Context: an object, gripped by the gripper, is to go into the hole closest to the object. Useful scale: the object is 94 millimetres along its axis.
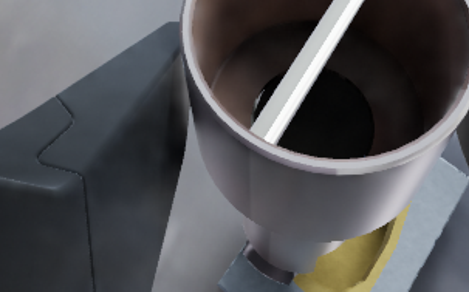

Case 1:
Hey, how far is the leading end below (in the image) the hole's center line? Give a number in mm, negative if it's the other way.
-0.5
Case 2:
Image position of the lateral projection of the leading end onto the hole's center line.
[349, 214]
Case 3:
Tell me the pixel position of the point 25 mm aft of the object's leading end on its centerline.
[302, 180]
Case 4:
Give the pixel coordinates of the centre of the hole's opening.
[347, 216]
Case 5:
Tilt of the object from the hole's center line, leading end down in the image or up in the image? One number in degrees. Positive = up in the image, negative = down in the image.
-10.0
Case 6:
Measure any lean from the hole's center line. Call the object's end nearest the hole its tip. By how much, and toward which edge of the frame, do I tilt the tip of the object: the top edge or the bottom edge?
10.0° toward the top edge
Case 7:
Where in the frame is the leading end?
[297, 212]
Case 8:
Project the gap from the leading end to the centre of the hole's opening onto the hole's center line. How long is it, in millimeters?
Hard to tell from nearly end-on: about 2 to 22 mm. A look from the side would settle it.
